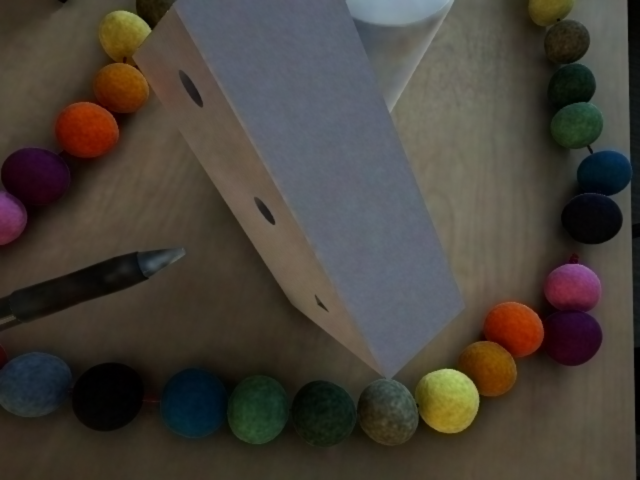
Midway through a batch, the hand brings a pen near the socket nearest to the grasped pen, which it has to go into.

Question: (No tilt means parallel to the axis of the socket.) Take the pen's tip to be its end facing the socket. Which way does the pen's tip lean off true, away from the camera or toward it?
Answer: Toward
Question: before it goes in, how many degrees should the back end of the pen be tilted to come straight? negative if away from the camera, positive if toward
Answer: +14.0°
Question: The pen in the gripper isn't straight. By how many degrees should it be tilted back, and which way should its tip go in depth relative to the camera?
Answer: 14.0°, tip away from the camera
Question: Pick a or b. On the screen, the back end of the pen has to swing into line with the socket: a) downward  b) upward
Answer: a
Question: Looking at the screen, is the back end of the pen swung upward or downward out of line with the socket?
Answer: upward
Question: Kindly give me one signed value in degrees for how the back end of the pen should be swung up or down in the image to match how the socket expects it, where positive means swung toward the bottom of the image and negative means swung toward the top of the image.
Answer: +15.5°
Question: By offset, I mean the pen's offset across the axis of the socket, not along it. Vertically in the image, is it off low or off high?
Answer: High
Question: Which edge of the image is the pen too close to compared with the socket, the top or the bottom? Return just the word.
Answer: top
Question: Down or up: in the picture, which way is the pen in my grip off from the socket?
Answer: up
